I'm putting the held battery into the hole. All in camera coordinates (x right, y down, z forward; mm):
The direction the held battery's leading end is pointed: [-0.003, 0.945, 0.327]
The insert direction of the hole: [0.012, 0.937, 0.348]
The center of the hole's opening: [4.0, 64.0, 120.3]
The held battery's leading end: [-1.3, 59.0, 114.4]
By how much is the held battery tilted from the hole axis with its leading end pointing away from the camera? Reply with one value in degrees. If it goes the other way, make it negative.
-1
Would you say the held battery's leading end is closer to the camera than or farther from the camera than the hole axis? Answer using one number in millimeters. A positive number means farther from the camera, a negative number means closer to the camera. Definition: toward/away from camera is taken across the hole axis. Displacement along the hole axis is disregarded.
-3.8
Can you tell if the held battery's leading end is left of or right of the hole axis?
Left
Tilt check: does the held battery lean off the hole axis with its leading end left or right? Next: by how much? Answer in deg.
1° left
